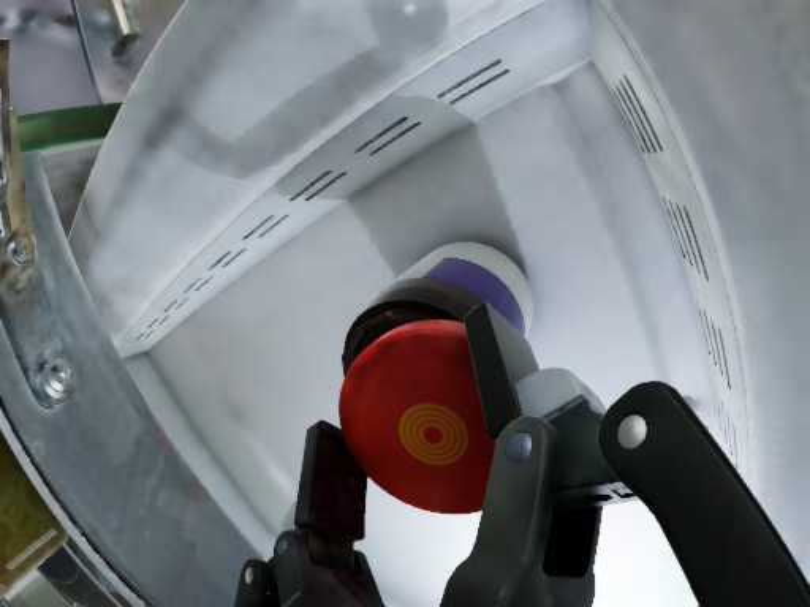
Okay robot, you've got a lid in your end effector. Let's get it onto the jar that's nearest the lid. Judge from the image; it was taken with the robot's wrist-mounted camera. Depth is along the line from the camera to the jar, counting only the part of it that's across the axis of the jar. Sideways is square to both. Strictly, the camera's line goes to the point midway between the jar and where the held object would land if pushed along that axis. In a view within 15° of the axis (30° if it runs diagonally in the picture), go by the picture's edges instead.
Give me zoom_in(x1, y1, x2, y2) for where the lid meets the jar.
zoom_in(310, 180, 720, 590)
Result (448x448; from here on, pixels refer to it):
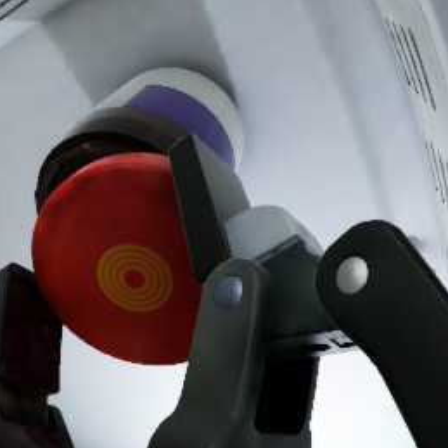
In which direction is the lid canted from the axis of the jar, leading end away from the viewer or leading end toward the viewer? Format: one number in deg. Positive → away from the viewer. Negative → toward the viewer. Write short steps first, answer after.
If it were straight, the lid would be seen about 43° from end-on
It's seen about 33° from end-on
Its back end leans 43 - 33 = 10° toward the viewer, so its leading end points away from the viewer
Final answer: 10
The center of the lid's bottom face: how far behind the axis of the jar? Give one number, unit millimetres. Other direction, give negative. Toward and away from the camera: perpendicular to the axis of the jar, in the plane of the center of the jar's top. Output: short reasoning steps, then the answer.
Leading end at [145, 260], jar at [106, 228]
Gap along the axis ≈ 15.9 mm
Pushed straight on, it lands at [162, 230]
Its miss has a component of 28.5 px toward the viewer
Scale that way ≈ 2.36 px/mm
Offset = 28.5 / 2.36 = 12.1 mm
Final answer: -12.1
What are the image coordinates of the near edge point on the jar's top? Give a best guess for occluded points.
[143, 165]
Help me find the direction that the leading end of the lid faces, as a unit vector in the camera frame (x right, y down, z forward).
[0.36, -0.21, 0.91]
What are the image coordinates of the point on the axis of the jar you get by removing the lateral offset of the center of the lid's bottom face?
[85, 255]
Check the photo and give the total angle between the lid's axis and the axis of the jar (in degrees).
10
